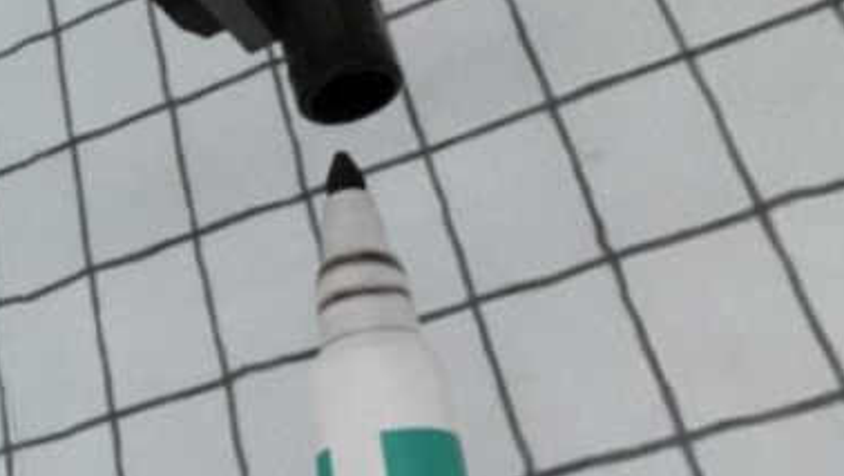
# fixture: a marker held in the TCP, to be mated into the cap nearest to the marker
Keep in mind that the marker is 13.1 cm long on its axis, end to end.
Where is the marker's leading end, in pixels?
(340, 153)
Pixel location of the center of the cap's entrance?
(352, 96)
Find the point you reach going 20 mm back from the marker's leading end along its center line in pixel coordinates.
(361, 284)
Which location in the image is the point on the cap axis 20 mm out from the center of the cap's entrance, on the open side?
(394, 219)
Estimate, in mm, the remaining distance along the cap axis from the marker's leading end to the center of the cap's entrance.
10 mm
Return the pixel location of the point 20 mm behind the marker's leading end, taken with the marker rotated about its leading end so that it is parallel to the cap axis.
(384, 288)
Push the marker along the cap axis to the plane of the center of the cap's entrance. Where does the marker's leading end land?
(321, 93)
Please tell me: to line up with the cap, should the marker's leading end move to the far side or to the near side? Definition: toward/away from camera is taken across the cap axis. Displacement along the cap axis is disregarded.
Far side
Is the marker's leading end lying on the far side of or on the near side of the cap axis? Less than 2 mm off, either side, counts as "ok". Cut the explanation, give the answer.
Near side
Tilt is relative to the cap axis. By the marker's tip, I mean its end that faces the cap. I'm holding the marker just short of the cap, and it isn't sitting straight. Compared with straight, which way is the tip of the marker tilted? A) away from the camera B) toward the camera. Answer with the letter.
A
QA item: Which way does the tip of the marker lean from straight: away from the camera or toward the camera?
The tip leans 10° away from the camera.
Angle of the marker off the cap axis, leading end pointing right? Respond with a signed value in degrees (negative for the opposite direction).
7
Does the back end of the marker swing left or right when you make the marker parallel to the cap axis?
Right
